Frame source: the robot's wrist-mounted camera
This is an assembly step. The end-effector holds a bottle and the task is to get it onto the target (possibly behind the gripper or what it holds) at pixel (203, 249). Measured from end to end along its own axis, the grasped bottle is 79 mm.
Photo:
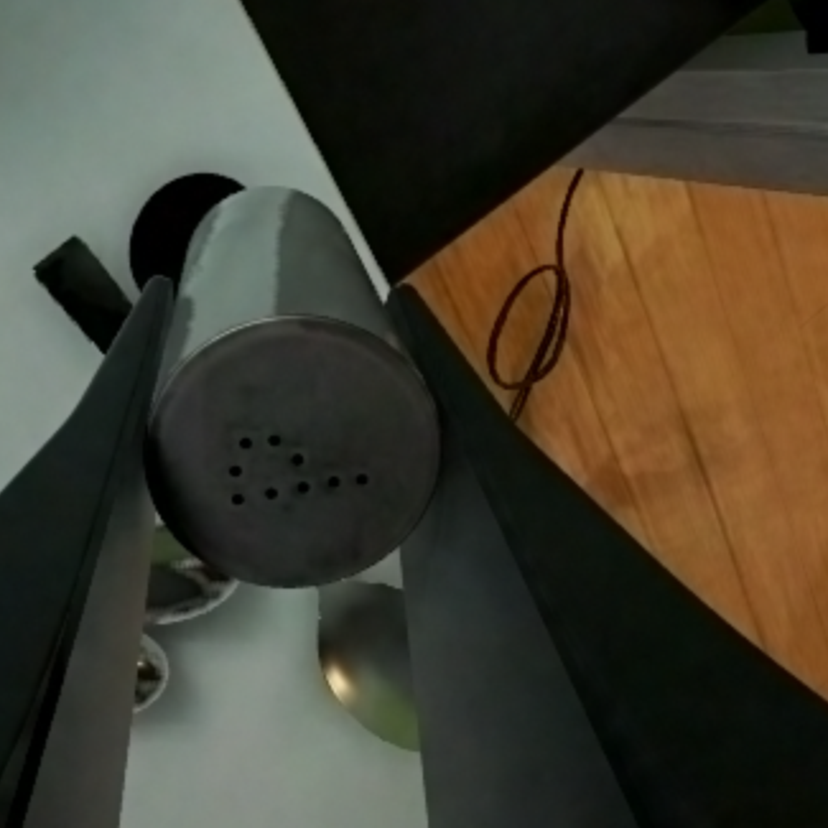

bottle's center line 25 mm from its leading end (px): (275, 309)
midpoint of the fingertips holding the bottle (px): (272, 293)
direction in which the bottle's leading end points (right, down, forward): [-0.03, -0.28, 0.96]
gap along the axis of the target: 27.6 mm
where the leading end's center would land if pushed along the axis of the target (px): (212, 247)

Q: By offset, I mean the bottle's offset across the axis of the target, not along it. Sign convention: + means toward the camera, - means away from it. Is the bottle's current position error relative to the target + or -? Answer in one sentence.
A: The error is -.

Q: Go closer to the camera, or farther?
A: Closer.

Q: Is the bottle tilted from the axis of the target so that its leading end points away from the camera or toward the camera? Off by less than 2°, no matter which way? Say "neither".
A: away

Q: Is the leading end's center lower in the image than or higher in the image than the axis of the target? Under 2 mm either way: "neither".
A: neither

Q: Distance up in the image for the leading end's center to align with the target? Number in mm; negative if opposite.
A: -1.1

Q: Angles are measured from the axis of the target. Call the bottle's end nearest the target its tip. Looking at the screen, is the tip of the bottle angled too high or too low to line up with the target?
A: Too high

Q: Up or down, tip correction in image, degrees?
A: Down 13.3°
